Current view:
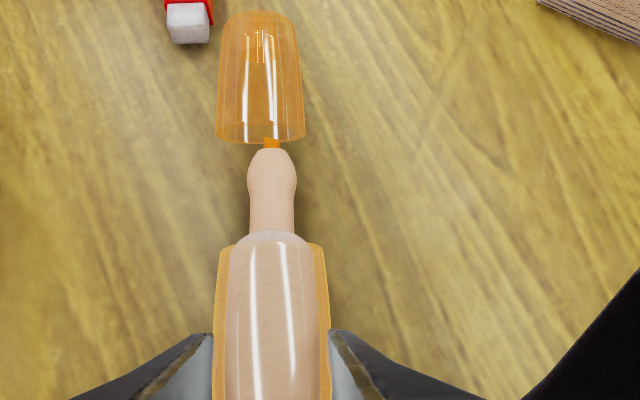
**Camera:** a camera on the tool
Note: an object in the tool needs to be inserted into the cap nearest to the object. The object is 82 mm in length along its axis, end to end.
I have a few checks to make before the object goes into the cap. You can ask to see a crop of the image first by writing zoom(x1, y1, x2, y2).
zoom(150, 50, 380, 280)
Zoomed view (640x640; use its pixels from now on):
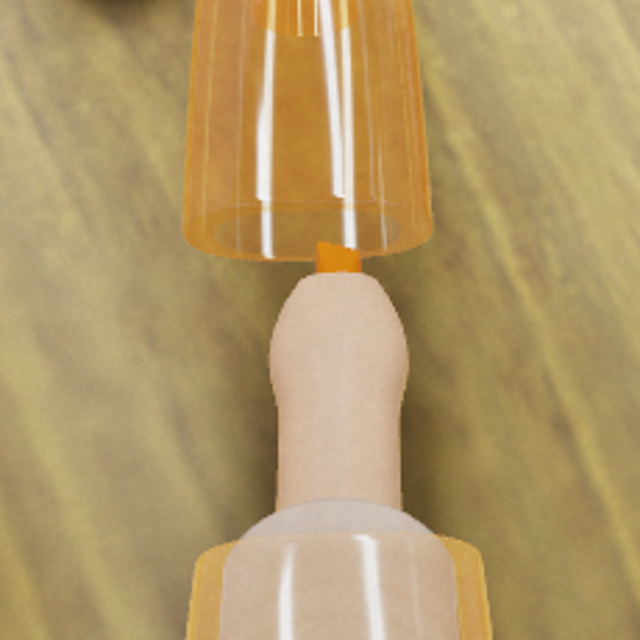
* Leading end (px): (337, 242)
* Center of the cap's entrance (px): (307, 233)
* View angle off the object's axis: 57°
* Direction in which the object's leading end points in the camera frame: [-0.04, -0.90, 0.44]
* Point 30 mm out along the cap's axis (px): (312, 524)
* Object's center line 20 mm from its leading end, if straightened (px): (342, 439)
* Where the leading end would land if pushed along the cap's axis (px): (337, 216)
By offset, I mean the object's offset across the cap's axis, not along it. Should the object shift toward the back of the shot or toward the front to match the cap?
Toward the back
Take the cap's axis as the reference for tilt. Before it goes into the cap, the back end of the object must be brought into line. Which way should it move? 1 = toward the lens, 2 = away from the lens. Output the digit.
2
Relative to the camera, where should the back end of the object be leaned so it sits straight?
Away from the camera
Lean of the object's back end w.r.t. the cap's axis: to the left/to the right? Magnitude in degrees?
1° left
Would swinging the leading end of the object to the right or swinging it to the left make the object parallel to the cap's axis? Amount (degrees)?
1° left
